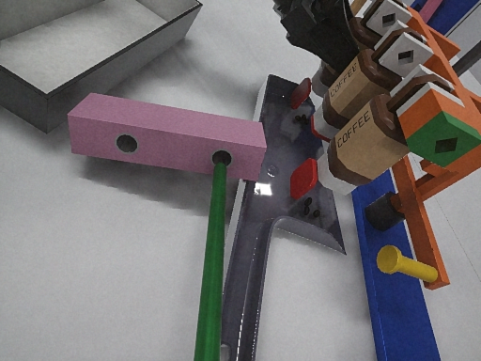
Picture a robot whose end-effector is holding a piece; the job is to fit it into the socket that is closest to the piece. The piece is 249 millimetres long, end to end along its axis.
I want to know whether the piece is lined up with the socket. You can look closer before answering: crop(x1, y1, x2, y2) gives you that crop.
crop(170, 110, 270, 210)
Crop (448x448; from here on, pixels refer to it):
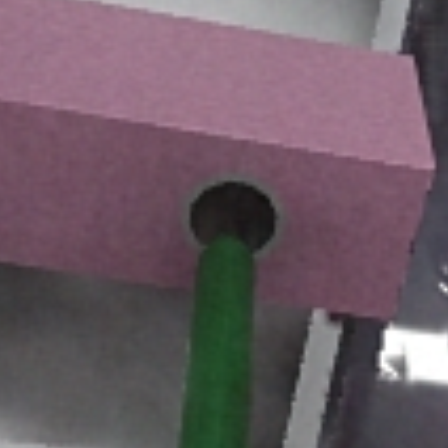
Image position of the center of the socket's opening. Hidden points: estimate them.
[233, 219]
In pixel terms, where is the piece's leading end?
[228, 241]
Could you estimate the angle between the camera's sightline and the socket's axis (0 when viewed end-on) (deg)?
30.4
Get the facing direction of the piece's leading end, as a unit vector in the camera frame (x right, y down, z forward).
[-0.02, -0.55, 0.84]
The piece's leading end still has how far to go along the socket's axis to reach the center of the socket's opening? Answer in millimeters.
1.4 mm
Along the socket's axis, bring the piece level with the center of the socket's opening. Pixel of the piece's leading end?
[228, 236]
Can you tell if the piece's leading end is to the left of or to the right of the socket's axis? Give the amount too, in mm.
0.6 mm left
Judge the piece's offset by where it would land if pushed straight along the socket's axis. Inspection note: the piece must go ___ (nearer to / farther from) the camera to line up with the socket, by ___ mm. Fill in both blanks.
Nearer to, 3.0 mm
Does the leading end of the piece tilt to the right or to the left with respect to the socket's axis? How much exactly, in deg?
0.7° right
